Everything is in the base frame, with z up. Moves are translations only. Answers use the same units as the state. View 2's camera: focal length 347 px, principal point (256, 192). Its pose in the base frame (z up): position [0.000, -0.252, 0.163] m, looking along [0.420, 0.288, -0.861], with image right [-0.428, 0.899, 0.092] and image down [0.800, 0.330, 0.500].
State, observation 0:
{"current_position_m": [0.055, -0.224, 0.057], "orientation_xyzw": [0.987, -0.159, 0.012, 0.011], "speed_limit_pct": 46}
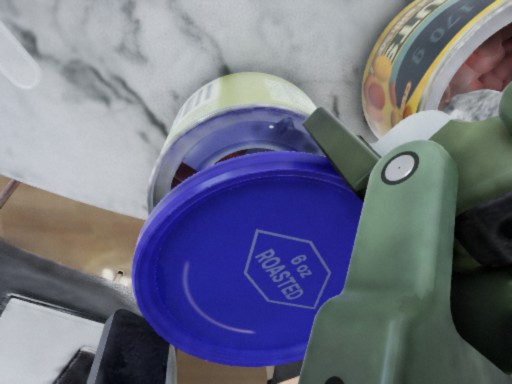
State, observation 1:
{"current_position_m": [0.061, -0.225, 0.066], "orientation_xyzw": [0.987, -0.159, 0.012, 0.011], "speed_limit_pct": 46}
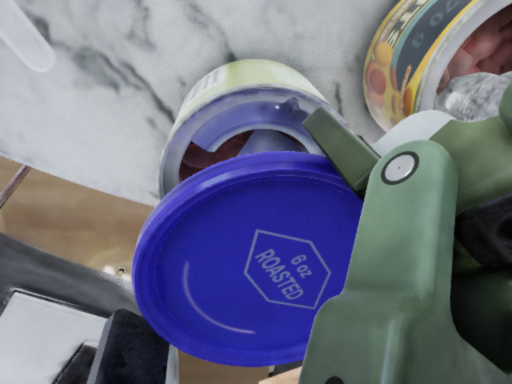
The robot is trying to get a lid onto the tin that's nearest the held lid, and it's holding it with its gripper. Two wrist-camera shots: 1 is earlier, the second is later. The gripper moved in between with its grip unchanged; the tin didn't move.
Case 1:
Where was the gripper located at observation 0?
[0.055, -0.224, 0.057]
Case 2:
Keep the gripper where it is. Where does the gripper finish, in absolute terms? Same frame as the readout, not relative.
[0.061, -0.225, 0.066]
